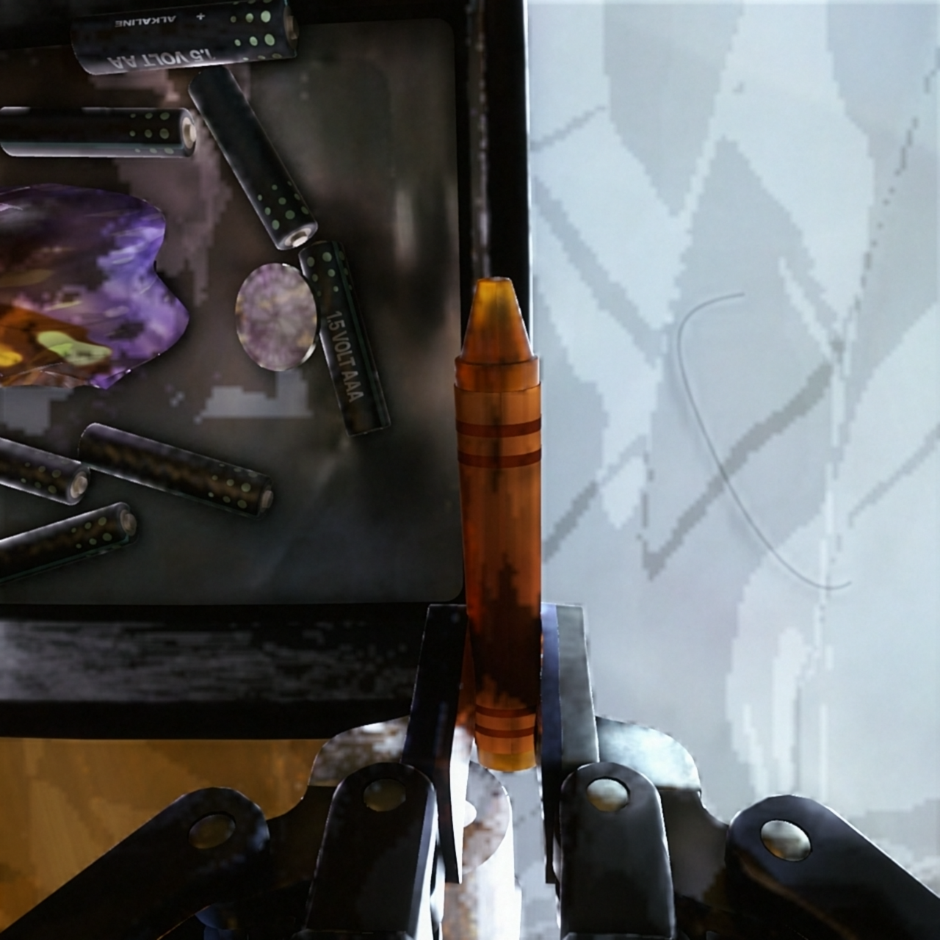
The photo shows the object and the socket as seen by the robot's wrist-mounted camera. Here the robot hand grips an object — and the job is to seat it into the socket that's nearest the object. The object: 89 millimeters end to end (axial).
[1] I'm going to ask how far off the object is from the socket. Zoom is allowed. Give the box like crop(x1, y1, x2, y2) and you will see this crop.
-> crop(280, 540, 680, 940)
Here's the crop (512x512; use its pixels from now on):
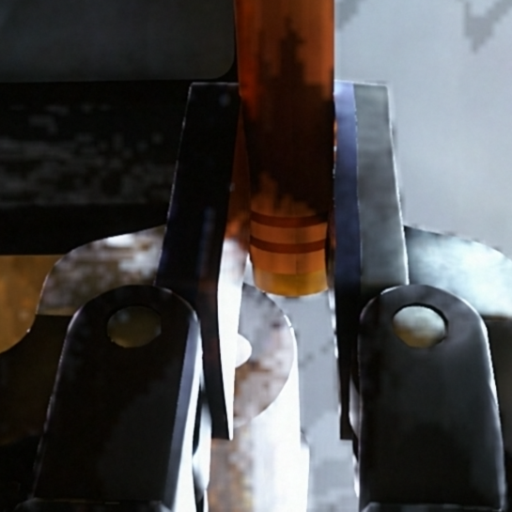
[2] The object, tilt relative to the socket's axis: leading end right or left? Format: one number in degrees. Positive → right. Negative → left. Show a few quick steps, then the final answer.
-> Leading end at [292, 283]
30 mm back along its center line: [287, 119]
If it were straight, that would be at [287, 121]
The difference has a component of 0.7 px right
At about 8.06 px/mm, that's 0.7 / 8.06 = 0.1 mm
Its rear end leans asin(0.1 / 30) = 0° that way
Answer: 0
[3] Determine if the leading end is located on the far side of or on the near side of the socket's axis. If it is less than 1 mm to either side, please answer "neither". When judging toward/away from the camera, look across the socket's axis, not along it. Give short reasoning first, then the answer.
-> Leading end at [292, 283], socket at [201, 350]
Gap along the axis ≈ 7.9 mm
Pushed straight in, it lands at [293, 320]
Its miss has a component of 22.8 px to the far side
Scale that way ≈ 6.03 px/mm
Offset = 22.8 / 6.03 = 3.8 mm
Answer: far side
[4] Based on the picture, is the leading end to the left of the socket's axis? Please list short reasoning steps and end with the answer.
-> Leading end at [292, 283], socket at [201, 350]
Gap along the axis ≈ 7.9 mm
Pushed straight in, it lands at [293, 320]
Its miss has a component of 94.3 px right
Scale that way ≈ 7.16 px/mm
Offset = 94.3 / 7.16 = 13.2 mm
Answer: no
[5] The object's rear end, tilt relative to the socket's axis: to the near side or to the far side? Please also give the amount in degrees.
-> far side, 1°
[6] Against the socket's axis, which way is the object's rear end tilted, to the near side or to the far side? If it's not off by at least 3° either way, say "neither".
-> neither
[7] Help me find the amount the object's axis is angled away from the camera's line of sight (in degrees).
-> 40°
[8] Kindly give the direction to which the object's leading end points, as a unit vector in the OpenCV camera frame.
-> [0.04, 0.84, 0.53]
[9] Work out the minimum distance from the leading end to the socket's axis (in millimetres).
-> 13.7 mm
